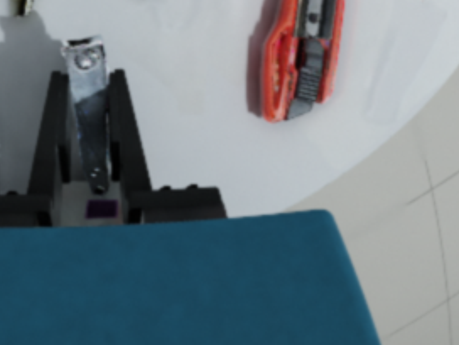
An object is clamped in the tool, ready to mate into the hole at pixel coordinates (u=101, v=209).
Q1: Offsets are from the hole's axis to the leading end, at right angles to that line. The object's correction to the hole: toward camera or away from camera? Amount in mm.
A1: Toward camera, 9.6 mm.
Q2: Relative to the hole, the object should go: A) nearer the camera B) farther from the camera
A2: A
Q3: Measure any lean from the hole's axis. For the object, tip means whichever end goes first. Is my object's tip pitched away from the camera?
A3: No.
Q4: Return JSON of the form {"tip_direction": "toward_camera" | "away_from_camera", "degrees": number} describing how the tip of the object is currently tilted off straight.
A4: {"tip_direction": "toward_camera", "degrees": 7}
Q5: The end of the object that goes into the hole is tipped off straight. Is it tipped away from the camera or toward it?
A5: toward
